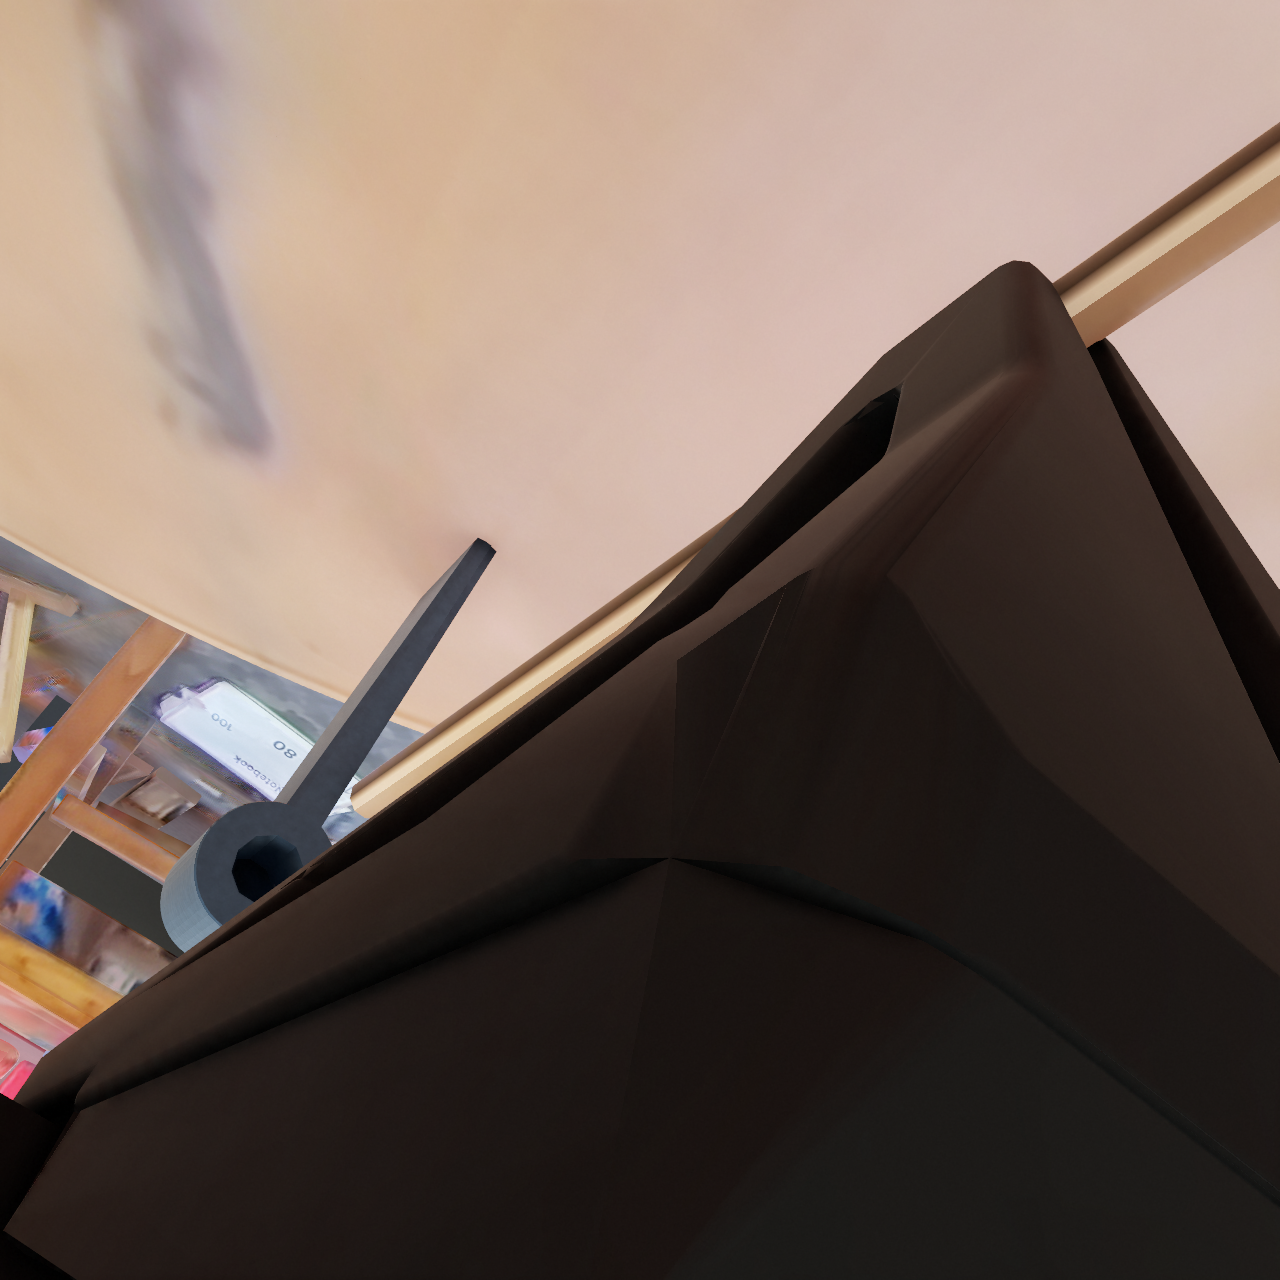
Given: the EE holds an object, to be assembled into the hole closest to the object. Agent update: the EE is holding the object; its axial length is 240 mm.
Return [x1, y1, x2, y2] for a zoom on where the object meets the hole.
[180, 740, 480, 1040]
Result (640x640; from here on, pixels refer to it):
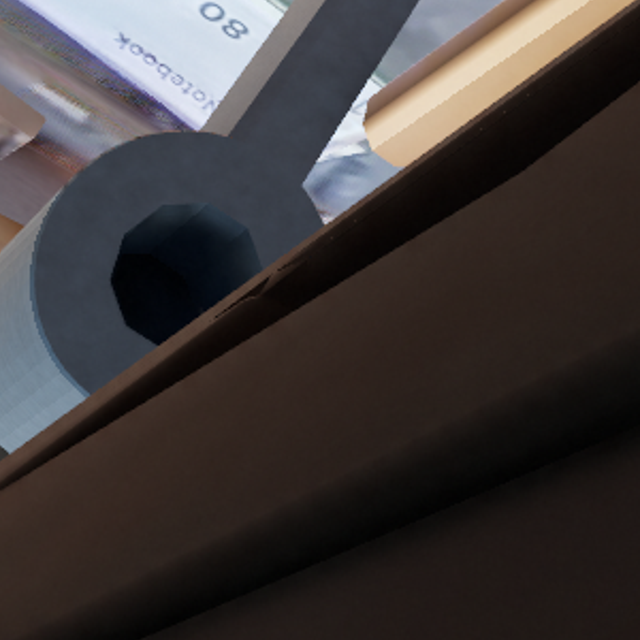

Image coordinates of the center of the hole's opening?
[187, 276]

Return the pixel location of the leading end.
[398, 129]

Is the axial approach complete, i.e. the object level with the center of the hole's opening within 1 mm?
No

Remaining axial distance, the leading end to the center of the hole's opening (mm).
27 mm

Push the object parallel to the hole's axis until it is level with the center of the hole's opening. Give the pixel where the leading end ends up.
[292, 207]

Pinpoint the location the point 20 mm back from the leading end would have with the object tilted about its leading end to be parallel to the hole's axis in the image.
[495, 57]

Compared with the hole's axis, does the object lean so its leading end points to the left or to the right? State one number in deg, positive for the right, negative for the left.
-7

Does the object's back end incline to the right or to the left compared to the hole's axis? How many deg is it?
Right, 7 degrees

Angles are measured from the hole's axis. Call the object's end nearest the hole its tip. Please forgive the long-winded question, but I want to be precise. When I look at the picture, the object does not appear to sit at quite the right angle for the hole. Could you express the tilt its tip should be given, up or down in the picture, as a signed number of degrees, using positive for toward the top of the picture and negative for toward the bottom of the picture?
+5°

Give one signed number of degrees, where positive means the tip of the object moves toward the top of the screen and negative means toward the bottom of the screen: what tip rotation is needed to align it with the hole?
5

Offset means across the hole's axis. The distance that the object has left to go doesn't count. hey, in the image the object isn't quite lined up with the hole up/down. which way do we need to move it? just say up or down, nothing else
down

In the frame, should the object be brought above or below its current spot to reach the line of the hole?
Below

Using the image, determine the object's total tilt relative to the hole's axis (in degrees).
9 degrees
